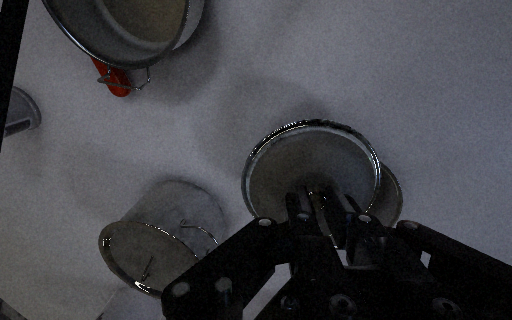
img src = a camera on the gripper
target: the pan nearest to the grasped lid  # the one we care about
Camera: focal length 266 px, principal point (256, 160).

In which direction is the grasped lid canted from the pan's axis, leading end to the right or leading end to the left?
Left
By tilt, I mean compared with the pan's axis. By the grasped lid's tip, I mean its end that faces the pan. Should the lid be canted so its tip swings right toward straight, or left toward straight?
Right
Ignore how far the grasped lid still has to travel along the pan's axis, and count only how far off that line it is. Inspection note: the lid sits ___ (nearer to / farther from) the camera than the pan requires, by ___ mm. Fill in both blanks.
Nearer to, 25.8 mm
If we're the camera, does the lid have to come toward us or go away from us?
away from us
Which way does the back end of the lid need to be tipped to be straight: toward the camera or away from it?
The back end needs to be tipped away from the camera.
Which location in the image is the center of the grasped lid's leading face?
(309, 185)
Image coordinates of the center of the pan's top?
(330, 204)
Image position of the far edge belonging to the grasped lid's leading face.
(310, 239)
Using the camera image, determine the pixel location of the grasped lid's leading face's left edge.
(241, 189)
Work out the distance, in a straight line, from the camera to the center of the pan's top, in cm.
21.4 cm
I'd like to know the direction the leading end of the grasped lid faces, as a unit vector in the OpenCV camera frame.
[0.02, -0.43, 0.90]
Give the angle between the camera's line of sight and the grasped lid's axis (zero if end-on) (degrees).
32 degrees
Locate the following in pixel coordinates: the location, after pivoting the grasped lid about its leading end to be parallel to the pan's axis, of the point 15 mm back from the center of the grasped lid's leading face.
(308, 199)
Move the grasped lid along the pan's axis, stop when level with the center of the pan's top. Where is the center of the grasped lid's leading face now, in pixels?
(310, 175)
